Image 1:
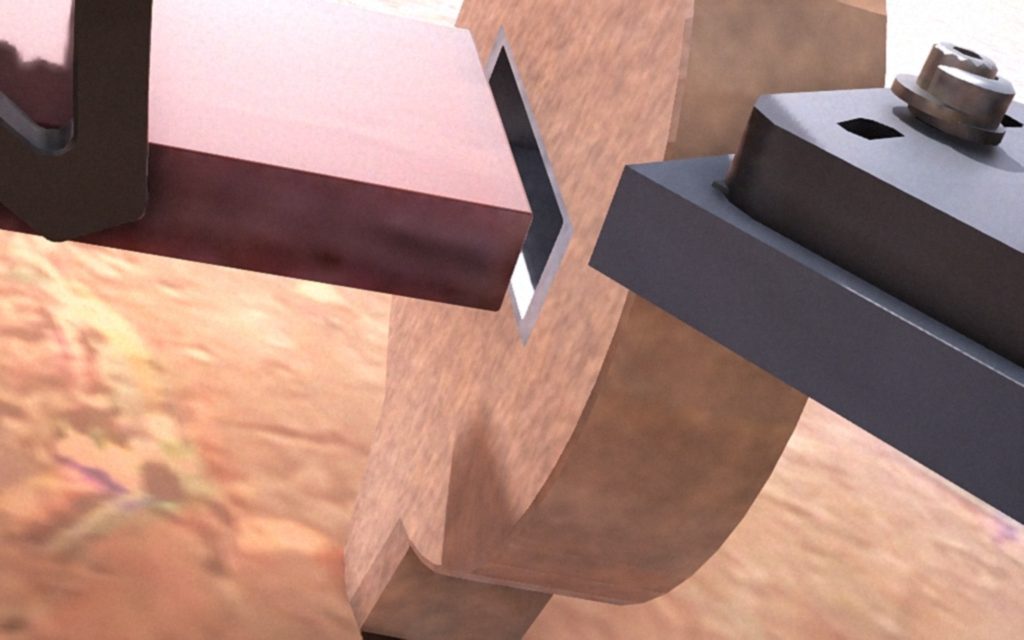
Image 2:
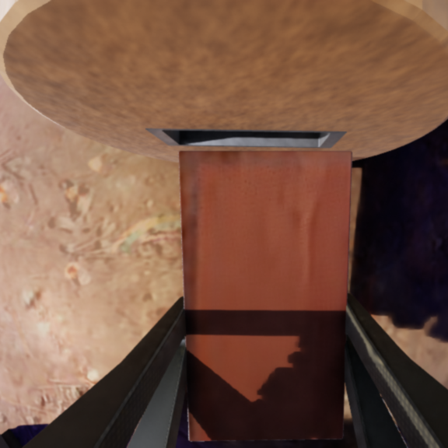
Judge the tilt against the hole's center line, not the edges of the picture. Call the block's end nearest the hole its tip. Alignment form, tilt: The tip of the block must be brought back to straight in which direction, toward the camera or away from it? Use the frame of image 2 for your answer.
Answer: The tip must be brought back 3° away from the camera.
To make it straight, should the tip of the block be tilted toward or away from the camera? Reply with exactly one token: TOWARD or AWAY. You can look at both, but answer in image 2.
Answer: AWAY
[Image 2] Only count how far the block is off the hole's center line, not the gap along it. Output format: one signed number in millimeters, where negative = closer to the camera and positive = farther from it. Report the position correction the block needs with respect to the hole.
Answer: 4.5
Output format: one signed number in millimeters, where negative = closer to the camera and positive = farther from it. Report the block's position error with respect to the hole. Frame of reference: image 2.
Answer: -4.5
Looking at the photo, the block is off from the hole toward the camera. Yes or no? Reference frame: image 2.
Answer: Yes
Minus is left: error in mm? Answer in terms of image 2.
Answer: 7.0 mm
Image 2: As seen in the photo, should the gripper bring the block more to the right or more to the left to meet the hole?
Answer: It should bring it more to the left.
